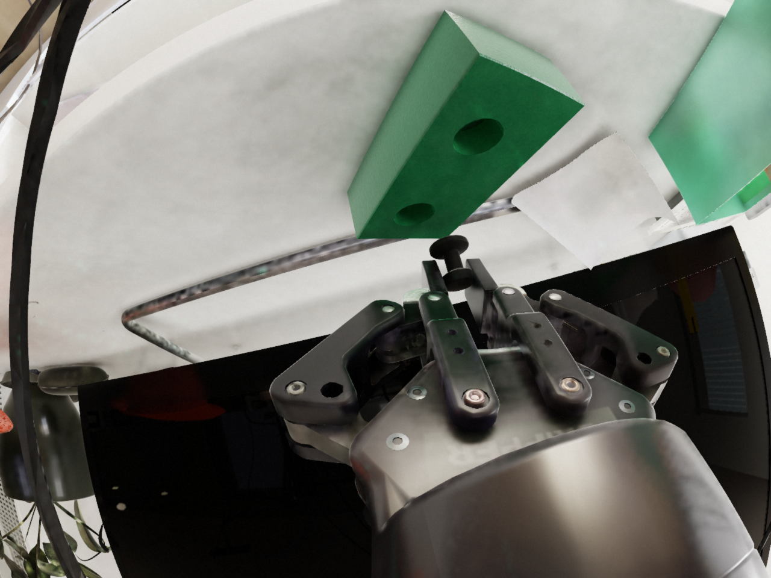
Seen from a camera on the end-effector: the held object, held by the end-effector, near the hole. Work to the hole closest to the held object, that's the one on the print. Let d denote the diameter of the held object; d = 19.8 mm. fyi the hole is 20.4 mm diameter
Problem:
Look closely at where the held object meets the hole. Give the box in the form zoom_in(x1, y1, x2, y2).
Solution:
zoom_in(340, 190, 480, 330)
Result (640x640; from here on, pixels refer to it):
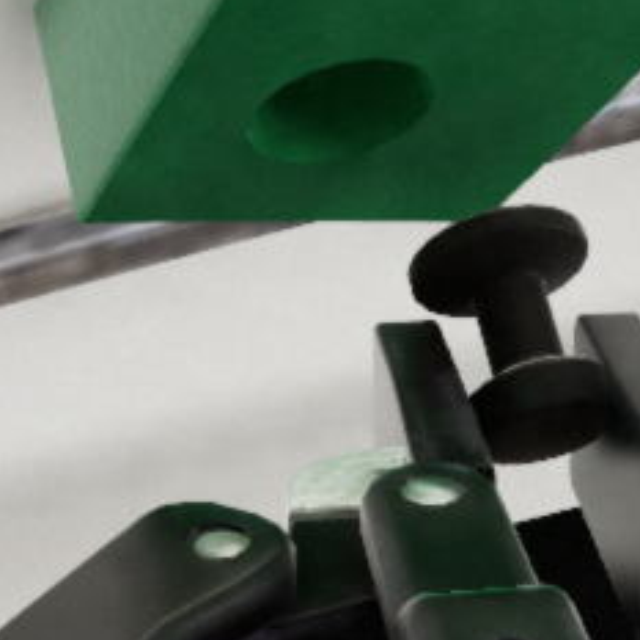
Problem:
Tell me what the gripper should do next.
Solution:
Swing the held object's tail end 4° to the far side, pivoting on its leading end. Move the held object 11 mm left and 10 mm to the near side. Then push it straight in.
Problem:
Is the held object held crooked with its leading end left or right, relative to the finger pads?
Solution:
left
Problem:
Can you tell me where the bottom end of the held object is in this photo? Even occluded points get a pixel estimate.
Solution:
(494, 250)
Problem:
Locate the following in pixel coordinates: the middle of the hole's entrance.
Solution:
(341, 113)
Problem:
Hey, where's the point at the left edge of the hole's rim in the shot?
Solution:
(250, 142)
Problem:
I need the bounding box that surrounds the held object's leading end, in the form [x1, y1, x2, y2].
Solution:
[405, 201, 582, 294]
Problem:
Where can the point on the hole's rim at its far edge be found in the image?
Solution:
(357, 154)
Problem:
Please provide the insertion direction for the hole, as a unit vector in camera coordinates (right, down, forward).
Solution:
[-0.21, -0.93, 0.31]
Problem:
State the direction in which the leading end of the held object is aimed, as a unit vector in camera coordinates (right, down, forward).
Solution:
[-0.18, -0.91, 0.37]
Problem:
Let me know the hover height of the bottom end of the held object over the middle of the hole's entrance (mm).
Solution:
16
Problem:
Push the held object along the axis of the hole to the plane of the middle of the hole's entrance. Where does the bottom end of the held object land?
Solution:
(453, 123)
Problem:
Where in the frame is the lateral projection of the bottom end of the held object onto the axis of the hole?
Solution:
(380, 245)
